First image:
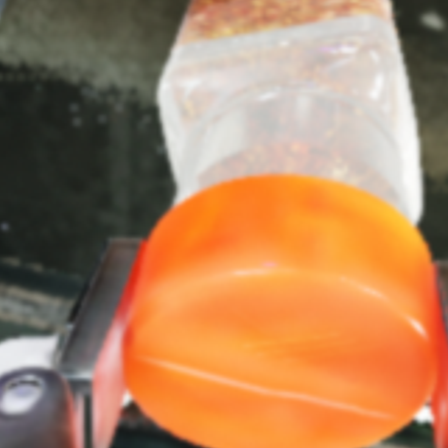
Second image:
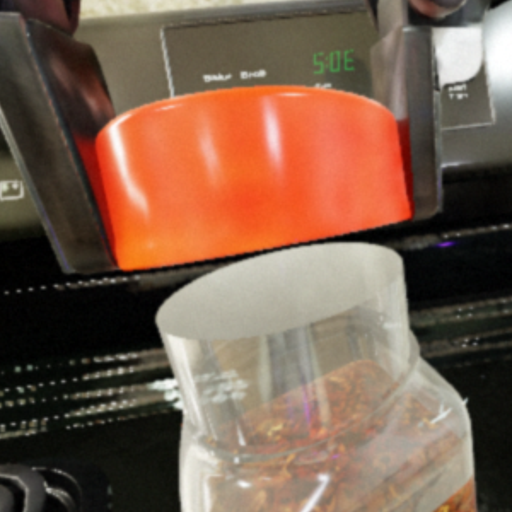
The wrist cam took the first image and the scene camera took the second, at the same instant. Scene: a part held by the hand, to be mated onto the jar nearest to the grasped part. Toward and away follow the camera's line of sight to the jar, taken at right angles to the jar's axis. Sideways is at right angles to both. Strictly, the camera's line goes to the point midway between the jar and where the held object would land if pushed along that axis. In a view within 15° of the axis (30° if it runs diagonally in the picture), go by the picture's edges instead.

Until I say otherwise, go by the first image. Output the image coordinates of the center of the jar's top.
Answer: (290, 250)

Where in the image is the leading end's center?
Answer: (287, 276)

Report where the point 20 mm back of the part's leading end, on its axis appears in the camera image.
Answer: (280, 369)

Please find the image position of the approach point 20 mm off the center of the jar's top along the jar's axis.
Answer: (286, 321)

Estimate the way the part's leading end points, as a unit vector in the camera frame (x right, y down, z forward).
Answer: [0.01, -0.58, 0.82]

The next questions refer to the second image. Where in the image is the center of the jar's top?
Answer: (290, 275)

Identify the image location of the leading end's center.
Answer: (284, 241)

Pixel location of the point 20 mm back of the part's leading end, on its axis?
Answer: (267, 148)

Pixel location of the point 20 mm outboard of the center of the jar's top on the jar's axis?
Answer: (271, 185)

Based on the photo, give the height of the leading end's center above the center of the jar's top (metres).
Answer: 0.0078 m

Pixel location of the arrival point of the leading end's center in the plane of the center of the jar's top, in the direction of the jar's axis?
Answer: (291, 274)

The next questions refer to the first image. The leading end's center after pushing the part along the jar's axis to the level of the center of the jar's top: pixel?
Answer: (289, 250)

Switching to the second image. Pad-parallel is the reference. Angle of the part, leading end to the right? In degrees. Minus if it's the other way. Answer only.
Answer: 0

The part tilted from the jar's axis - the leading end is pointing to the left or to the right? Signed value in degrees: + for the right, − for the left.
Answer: -1

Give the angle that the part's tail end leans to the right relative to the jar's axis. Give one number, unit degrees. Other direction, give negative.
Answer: 1

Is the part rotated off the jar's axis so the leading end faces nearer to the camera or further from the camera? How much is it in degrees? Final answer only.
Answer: Nearer, 11 degrees

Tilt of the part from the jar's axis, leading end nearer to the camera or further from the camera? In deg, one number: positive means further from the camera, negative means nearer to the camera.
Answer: -11

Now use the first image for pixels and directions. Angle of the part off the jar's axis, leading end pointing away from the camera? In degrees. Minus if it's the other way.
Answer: -11

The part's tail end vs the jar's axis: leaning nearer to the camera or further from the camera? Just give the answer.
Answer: Further
